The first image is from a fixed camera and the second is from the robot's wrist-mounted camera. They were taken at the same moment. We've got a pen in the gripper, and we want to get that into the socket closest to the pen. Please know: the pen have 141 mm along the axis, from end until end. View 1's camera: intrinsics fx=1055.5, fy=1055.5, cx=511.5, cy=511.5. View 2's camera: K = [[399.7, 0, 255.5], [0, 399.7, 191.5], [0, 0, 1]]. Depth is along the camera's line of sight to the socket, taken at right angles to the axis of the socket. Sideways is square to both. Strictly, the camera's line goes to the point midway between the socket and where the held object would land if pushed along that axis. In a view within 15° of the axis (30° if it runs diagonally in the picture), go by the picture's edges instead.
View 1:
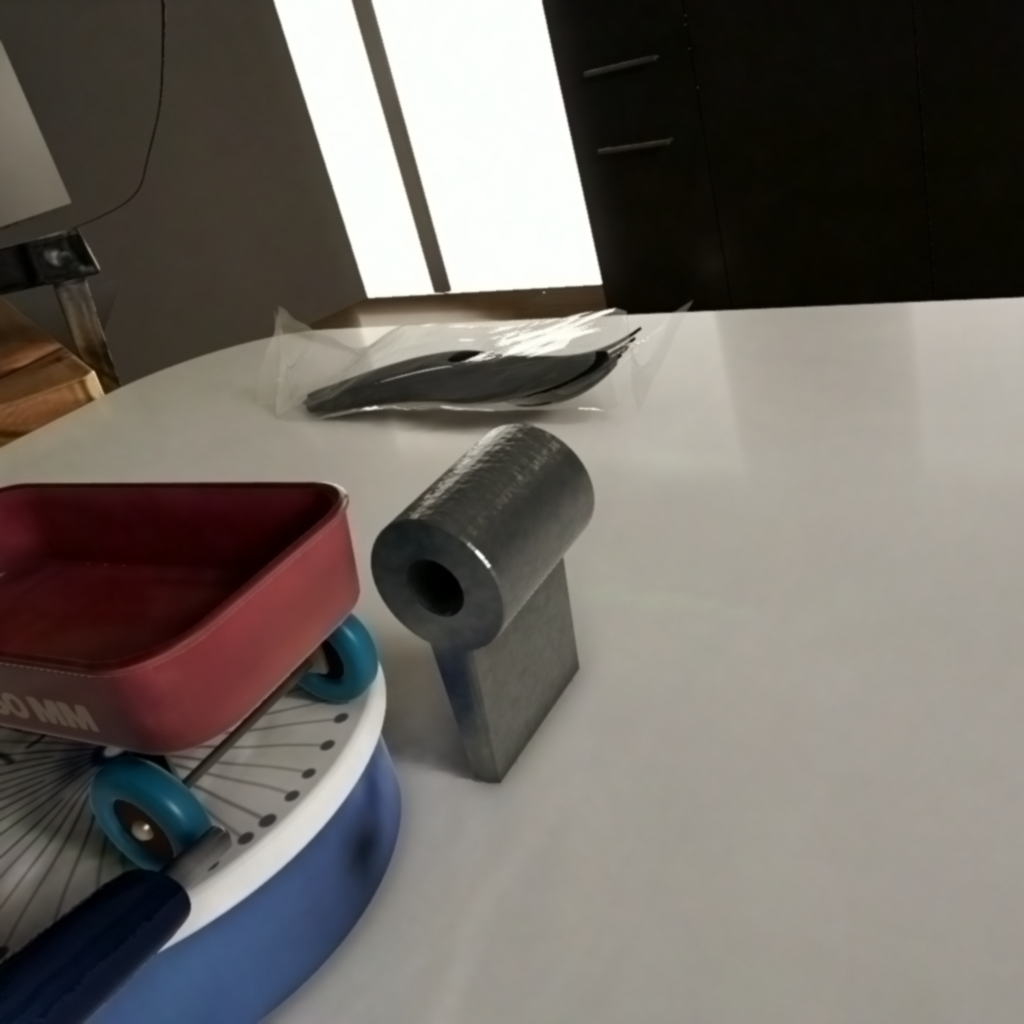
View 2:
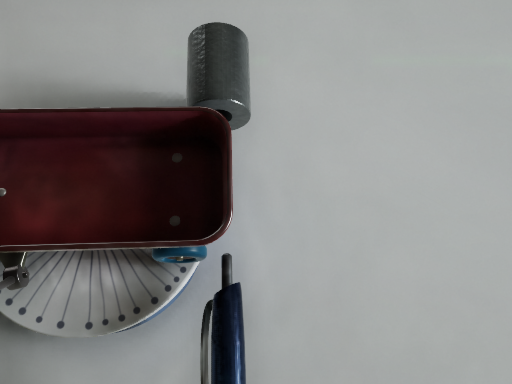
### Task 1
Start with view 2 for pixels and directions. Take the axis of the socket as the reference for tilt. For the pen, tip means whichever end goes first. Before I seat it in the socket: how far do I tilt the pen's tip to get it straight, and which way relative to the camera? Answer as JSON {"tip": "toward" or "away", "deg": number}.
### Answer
{"tip": "toward", "deg": 8}

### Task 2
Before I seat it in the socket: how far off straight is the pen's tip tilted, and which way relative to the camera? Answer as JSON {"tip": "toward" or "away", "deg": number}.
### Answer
{"tip": "away", "deg": 8}

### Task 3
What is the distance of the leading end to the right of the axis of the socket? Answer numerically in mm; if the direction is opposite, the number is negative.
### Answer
+2.9

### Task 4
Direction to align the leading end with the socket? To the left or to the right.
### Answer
left

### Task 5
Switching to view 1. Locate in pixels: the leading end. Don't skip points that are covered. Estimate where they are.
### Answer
[225, 833]

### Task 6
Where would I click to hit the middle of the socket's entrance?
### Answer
[435, 588]

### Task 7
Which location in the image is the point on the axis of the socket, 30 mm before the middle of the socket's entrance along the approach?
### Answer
[336, 693]

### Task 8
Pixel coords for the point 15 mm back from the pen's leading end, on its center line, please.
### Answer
[140, 908]

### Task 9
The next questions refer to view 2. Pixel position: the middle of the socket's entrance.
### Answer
[218, 116]

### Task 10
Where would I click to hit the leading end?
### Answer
[226, 253]

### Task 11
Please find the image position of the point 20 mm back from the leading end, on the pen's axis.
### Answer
[227, 306]

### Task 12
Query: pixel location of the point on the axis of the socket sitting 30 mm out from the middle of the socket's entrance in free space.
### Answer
[218, 181]

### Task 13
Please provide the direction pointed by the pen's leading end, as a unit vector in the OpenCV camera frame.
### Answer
[-0.05, -0.89, 0.45]

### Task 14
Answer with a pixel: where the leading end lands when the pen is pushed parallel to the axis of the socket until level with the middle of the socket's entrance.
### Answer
[225, 117]

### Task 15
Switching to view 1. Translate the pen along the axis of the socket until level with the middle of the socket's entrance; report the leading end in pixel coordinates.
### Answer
[448, 591]
